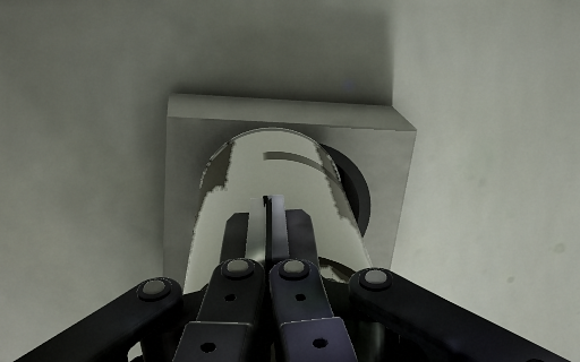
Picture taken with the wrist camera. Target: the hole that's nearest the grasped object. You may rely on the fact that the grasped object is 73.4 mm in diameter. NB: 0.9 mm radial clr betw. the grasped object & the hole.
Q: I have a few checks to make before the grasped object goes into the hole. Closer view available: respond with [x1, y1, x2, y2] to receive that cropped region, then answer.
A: [60, 20, 360, 320]
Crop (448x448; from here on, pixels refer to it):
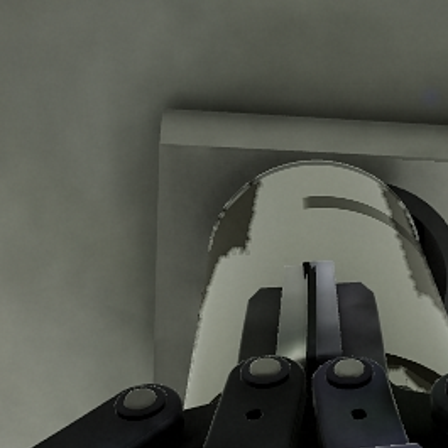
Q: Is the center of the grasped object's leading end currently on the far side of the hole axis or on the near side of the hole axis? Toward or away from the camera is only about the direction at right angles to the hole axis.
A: Near side
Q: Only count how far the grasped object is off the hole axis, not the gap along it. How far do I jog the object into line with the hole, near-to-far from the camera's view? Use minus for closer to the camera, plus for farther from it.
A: +25.7 mm
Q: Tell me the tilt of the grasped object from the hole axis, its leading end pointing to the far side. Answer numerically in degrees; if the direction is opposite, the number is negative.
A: 2
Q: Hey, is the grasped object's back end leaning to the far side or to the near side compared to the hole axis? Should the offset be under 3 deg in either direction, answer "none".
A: none
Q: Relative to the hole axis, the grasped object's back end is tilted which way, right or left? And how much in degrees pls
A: Left, 5 deg
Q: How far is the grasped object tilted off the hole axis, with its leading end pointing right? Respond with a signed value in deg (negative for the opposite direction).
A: 5
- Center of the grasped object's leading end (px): [314, 261]
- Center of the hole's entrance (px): [349, 291]
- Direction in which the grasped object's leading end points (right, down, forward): [-0.07, -0.39, 0.92]
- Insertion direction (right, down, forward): [-0.16, -0.40, 0.90]
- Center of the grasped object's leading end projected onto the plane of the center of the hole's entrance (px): [308, 239]
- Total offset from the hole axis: 27.1 mm
